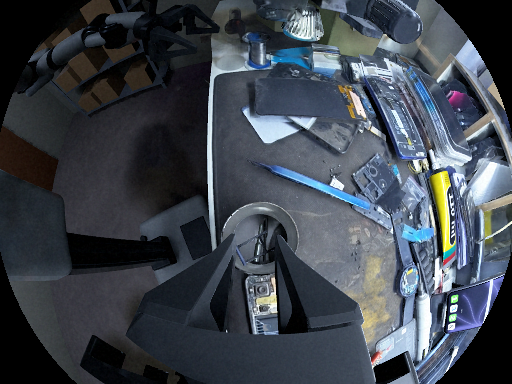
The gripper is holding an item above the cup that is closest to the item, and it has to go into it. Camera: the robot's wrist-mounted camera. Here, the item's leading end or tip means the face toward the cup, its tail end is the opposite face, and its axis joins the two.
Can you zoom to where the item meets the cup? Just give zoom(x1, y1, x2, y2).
zoom(150, 160, 300, 310)
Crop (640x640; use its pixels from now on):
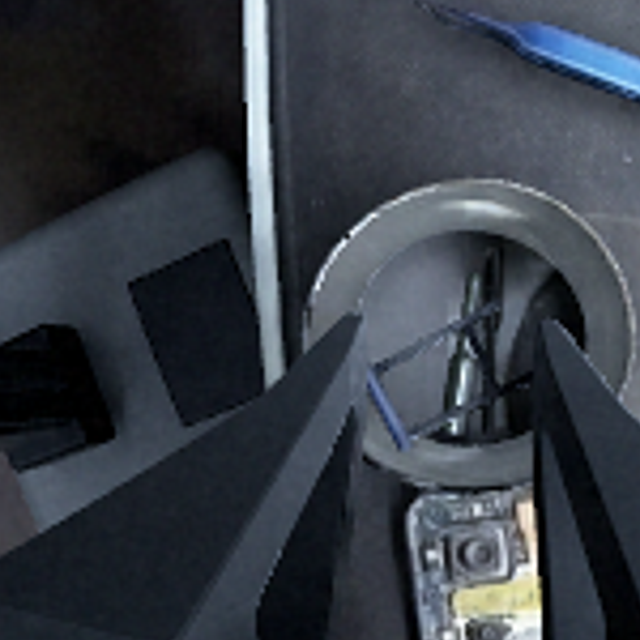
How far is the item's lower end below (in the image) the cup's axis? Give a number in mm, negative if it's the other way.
+6
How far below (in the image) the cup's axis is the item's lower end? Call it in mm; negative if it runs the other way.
+6
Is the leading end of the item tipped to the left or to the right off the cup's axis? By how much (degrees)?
Hard to tell from this view: somewhere between 53° left and 12° right. A closer look or another angle would help.
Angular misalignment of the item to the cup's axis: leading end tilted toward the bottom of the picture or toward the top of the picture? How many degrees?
Hard to tell from this view: probably between 16° up and 50° down. A closer look or another angle would help.
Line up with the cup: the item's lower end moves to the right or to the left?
Right
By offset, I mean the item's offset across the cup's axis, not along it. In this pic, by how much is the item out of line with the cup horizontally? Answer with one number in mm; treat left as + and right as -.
+3 mm
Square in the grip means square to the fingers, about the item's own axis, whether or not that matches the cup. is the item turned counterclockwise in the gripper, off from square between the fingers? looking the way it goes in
yes
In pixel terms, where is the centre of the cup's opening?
[468, 337]
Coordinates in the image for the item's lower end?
[450, 375]
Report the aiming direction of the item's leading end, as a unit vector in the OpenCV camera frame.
[0.01, 0.47, 0.88]
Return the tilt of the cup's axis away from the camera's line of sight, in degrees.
1°
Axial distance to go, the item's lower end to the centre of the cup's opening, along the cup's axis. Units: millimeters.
Can't tell exactly when looking along the axis: probably 0 to 10 mm. A side view would settle it.
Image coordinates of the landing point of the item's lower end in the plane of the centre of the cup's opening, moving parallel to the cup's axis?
[451, 374]
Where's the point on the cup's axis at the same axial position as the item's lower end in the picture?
[468, 337]
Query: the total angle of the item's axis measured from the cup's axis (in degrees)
13°
